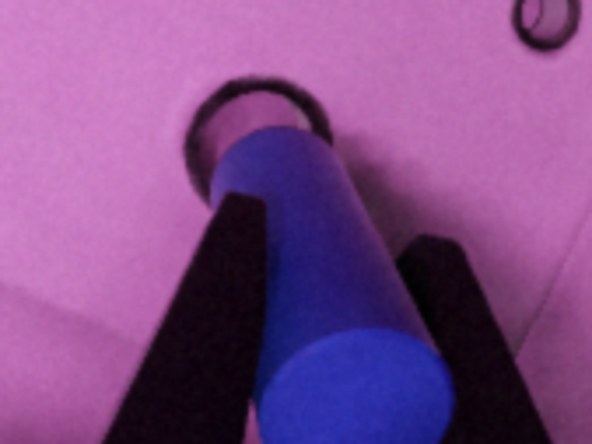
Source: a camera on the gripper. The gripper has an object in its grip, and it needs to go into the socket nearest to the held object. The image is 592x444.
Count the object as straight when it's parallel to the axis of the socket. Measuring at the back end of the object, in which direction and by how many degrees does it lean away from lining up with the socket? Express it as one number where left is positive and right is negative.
+8°
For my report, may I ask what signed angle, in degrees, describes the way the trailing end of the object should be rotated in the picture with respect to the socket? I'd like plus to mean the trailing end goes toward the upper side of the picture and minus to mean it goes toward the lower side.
+8°
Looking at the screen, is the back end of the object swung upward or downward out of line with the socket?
downward
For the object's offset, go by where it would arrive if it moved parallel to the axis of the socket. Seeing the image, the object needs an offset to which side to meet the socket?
The right
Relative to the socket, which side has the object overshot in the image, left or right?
Left
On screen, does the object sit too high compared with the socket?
Yes
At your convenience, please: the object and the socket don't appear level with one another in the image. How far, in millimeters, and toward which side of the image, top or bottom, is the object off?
Toward the top, 2 mm
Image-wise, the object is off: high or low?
High
